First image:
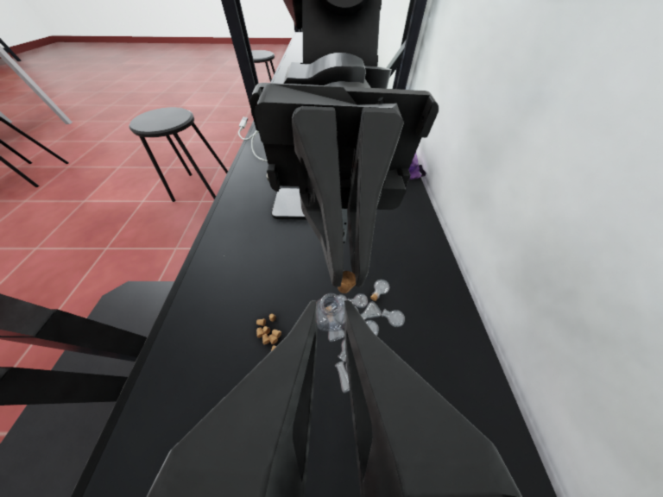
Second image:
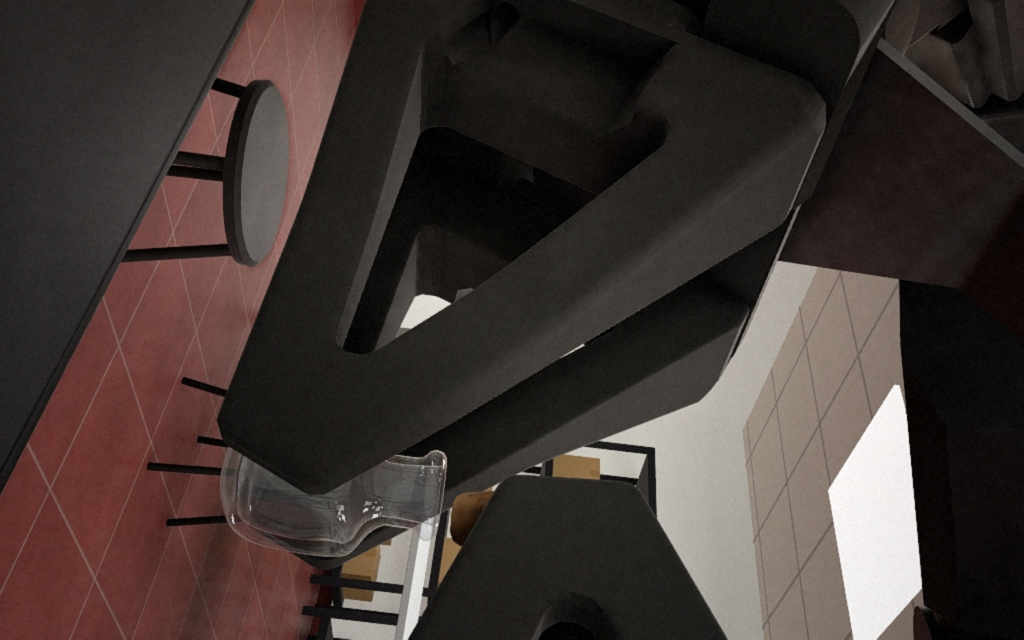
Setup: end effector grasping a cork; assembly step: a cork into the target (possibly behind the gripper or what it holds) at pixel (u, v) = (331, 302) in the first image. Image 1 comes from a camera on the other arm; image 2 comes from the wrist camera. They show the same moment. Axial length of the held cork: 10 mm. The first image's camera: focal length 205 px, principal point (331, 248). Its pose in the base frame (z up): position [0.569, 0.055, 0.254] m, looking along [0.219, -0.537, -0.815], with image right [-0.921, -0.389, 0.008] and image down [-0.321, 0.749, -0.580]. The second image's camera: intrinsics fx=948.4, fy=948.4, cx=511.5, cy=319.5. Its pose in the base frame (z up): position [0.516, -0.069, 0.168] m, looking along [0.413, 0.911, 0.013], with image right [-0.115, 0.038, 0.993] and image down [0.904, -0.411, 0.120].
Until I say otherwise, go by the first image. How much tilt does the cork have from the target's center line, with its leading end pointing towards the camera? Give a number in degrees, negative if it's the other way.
8

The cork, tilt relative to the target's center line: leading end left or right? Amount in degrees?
11° left

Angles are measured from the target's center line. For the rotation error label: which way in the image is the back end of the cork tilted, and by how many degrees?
Right, 11°

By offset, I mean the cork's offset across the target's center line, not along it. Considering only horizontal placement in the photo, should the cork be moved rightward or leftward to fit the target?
It should be moved leftward.

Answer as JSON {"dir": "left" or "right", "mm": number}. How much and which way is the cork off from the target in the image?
{"dir": "right", "mm": 5}

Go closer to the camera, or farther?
Closer.

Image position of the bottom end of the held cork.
(343, 289)

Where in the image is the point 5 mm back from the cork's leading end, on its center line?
(346, 283)

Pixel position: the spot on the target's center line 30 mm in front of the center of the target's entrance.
(331, 270)

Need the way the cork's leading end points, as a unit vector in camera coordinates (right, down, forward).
[-0.22, 0.66, 0.72]

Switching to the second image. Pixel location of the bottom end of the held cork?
(453, 517)

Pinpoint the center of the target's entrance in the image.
(440, 496)

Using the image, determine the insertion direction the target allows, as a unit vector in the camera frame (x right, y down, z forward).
[-0.99, -0.12, -0.01]

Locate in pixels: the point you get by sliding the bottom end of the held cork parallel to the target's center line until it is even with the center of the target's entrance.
(434, 515)

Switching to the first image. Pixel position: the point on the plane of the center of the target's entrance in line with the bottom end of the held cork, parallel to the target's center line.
(342, 290)

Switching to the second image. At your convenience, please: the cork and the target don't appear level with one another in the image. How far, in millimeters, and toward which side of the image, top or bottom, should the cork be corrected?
Toward the top, 2 mm
